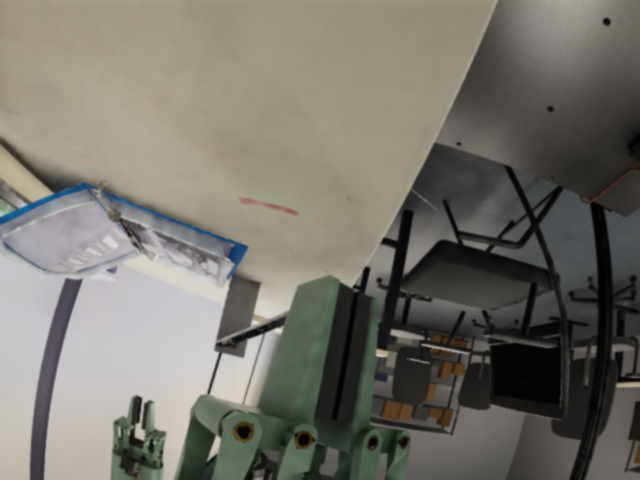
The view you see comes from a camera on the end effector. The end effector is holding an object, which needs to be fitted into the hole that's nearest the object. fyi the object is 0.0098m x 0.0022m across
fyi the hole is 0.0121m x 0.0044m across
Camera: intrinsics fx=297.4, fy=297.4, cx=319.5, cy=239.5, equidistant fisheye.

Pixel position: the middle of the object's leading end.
(219, 344)

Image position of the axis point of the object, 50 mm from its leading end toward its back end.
(251, 332)

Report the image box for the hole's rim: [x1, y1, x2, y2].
[221, 340, 237, 349]

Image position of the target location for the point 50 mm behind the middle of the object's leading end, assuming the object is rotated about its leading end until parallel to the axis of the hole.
(220, 353)

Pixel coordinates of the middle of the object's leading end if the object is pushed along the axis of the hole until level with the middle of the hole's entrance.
(219, 342)

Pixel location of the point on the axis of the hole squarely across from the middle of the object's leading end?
(230, 347)

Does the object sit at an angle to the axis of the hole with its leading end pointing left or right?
left

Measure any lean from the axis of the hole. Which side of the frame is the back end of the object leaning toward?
Right

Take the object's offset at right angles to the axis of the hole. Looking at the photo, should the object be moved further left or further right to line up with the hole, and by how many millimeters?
Further right, 8 mm

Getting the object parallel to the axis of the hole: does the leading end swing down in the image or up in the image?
up

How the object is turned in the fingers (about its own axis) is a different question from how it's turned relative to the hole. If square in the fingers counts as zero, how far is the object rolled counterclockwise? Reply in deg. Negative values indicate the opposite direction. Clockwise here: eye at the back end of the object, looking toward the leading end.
5.7
